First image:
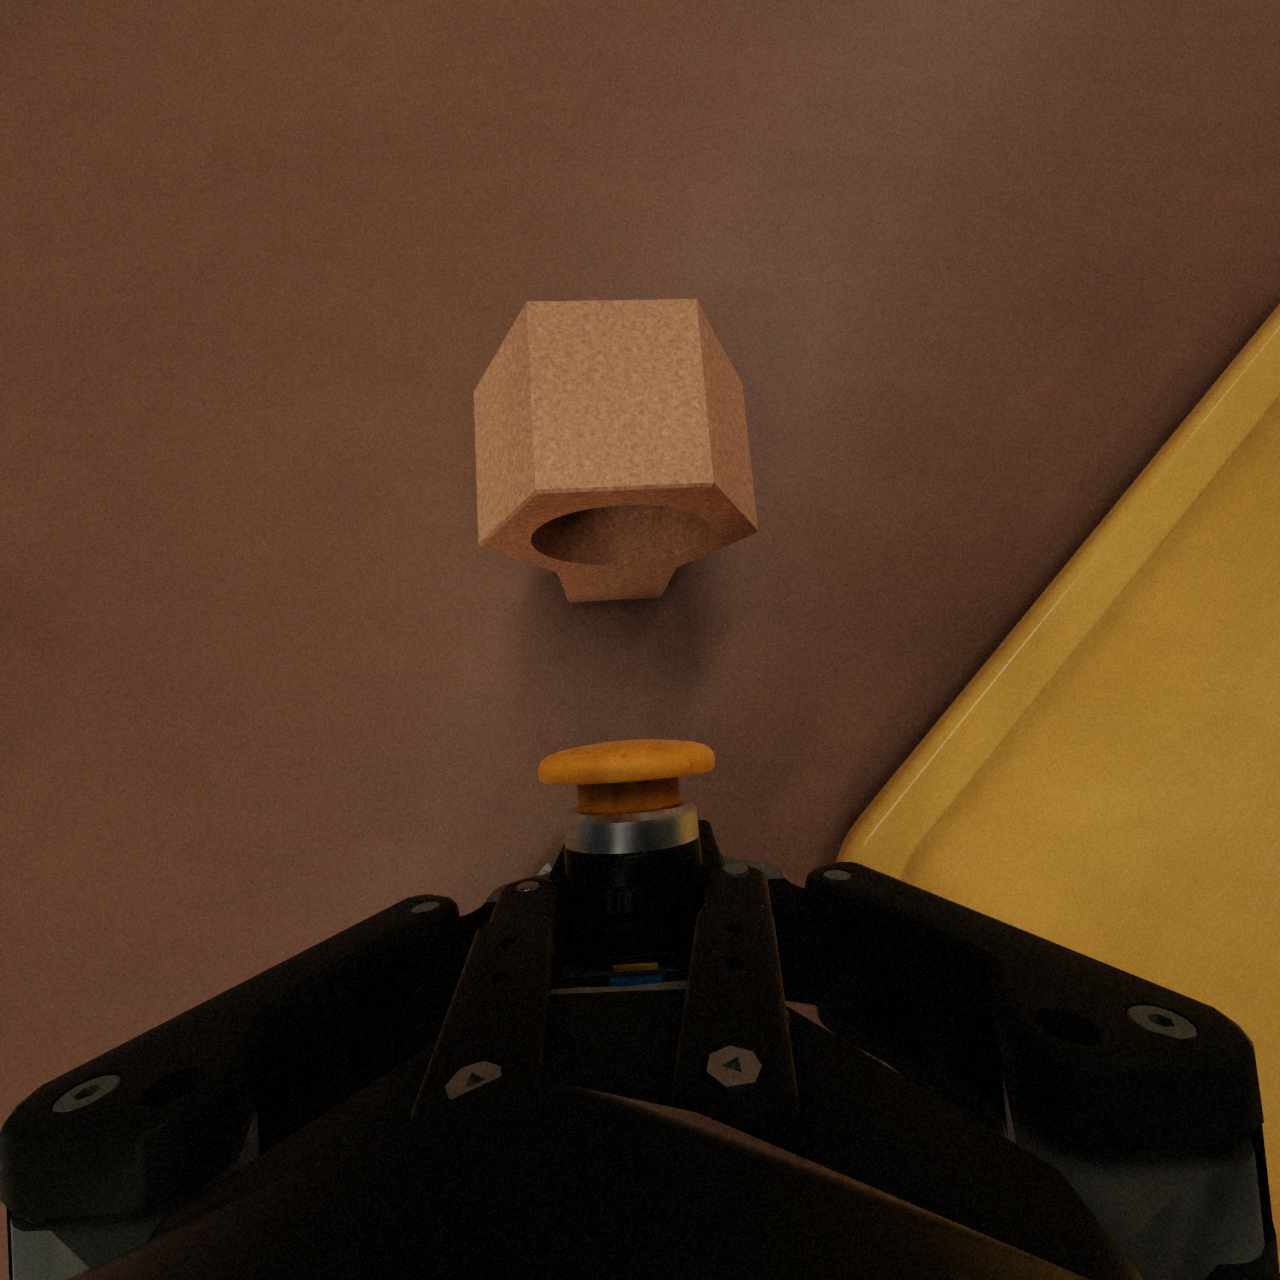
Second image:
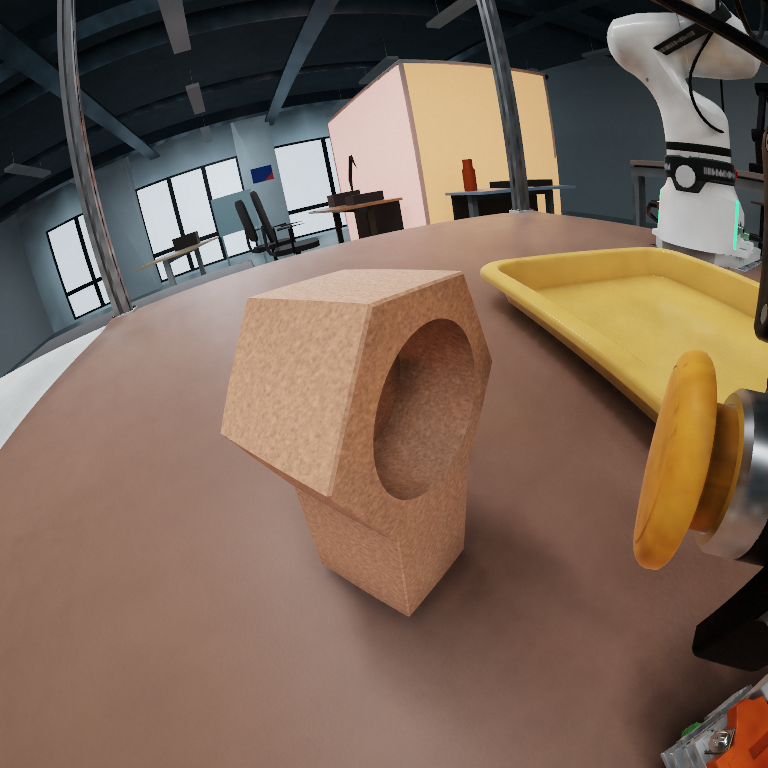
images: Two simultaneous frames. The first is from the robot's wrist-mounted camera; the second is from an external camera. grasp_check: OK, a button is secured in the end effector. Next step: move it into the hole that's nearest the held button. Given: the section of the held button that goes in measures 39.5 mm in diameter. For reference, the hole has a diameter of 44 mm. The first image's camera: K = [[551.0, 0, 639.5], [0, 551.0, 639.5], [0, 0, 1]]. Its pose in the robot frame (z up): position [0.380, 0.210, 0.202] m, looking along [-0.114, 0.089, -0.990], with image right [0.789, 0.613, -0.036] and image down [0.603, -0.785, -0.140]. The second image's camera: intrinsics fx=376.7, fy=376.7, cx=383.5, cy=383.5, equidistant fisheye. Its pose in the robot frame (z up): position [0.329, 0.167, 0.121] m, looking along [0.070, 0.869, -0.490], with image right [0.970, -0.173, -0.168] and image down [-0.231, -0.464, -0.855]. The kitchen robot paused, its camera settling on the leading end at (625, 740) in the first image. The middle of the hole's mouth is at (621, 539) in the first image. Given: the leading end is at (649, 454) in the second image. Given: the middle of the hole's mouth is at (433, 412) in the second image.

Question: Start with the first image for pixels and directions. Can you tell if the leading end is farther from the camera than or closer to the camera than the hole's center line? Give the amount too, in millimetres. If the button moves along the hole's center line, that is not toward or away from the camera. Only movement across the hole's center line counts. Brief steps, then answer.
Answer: The first image: leading end at (625, 740), hole at (621, 539)
The second image: leading end at (649, 454), hole at (433, 412)
Let g be the gap along the axis, d the offset away from the first image's camera, and s the offset to the right in the first image
s ≈ -2.2 mm
In the first image it looks 44.8 mm out along the axis: 0.95 g + 0.32 d = 44.8
In the second image it looks -2.6 mm across the axis (down is positive): 0.8 d - 0.6 s = -2.6
Solving: g = 48.8 mm, d = -4.9 mm
Answer: Closer, 4.9 mm
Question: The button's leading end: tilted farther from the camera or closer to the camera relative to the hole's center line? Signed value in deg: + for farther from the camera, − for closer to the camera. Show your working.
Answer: If it were straight, the button would be seen about 92° from end-on
It's seen about 91° from end-on
Its tail end leans 92 - 91 = 1° closer to the camera, so its leading end points farther from the camera
Answer: 1
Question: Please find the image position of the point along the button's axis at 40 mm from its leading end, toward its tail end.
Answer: (638, 928)
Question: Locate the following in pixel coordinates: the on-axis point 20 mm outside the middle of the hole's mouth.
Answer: (626, 618)
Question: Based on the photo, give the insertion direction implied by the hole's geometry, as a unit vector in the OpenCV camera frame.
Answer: [-0.07, -0.99, 0.14]
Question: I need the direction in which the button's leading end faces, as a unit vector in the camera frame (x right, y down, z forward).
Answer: [-0.07, -0.98, 0.16]
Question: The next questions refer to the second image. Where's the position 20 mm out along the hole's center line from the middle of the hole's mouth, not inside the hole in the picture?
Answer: (512, 433)
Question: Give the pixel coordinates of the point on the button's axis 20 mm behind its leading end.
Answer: (744, 475)
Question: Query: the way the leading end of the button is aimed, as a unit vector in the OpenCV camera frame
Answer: [-0.77, -0.17, 0.61]
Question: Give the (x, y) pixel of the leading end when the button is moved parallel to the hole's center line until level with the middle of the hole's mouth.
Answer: (427, 398)
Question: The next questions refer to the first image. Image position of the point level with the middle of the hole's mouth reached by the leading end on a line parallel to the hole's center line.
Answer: (611, 533)
